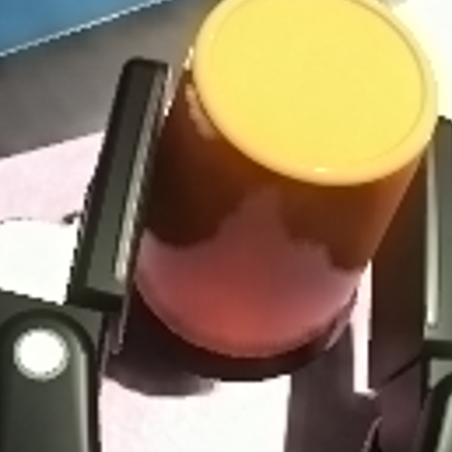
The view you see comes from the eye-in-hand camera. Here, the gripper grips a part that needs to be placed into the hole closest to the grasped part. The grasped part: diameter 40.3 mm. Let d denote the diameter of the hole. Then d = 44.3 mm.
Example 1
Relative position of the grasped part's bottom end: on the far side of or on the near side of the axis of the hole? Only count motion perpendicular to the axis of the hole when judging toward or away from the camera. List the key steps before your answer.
Bottom at (244, 248), hole at (236, 261)
Gap along the axis ≈ 1.3 mm
Pushed straight in, it lands at (243, 250)
Its miss has a component of 12.2 px to the far side
Scale that way ≈ 5.14 px/mm
Offset = 12.2 / 5.14 = 2.4 mm
Answer: Far side

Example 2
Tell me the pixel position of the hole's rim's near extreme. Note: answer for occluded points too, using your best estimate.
(190, 373)

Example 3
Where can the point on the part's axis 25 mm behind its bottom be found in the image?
(273, 181)

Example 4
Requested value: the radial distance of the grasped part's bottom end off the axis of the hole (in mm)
2.4
